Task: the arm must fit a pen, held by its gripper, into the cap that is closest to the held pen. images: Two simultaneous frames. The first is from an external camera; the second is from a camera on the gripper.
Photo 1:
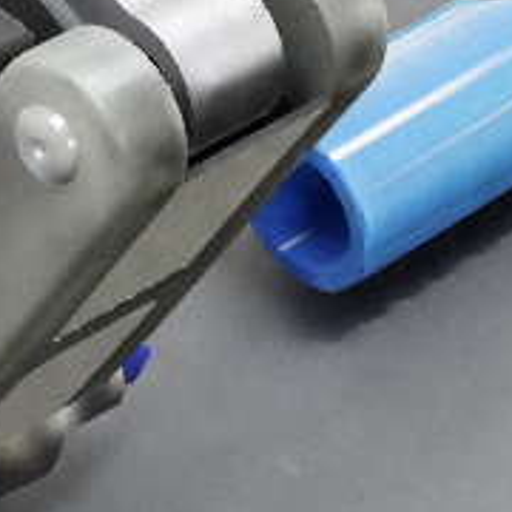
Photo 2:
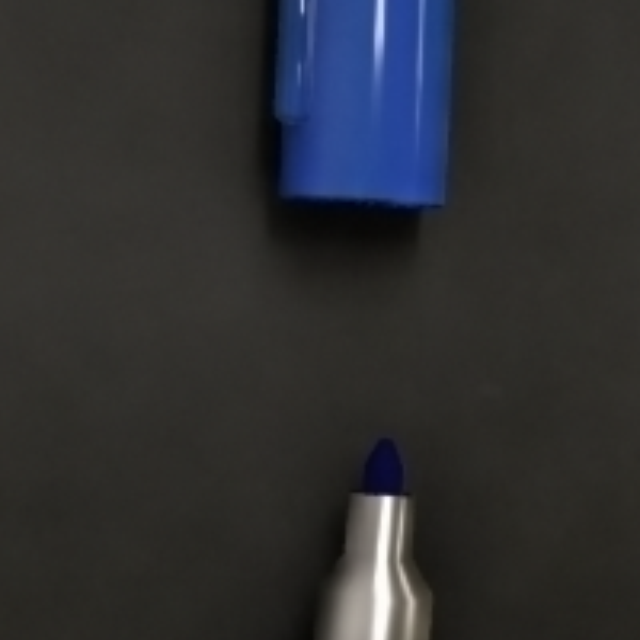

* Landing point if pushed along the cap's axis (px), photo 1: (333, 236)
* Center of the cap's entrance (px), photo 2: (361, 203)
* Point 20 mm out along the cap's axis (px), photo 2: (351, 386)
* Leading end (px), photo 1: (146, 349)

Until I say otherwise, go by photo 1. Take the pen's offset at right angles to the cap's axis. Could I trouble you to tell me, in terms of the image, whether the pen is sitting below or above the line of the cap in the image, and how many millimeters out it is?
Below, 4 mm

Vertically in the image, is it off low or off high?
Low
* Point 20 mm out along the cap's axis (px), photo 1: (155, 298)

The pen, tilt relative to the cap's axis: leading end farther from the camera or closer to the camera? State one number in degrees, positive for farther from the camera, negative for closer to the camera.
+4
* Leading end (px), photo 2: (386, 437)
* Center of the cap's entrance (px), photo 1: (300, 211)

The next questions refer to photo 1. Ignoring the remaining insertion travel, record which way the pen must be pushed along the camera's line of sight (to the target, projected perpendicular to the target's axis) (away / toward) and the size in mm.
Away, 3 mm

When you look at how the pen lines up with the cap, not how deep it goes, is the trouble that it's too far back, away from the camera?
No
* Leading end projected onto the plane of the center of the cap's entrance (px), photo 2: (400, 206)
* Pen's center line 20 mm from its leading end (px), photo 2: (373, 615)

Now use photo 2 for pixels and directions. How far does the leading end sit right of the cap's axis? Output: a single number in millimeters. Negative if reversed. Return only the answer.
+4

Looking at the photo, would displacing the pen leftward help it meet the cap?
Yes

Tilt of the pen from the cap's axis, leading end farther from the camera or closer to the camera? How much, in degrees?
Farther, 6°
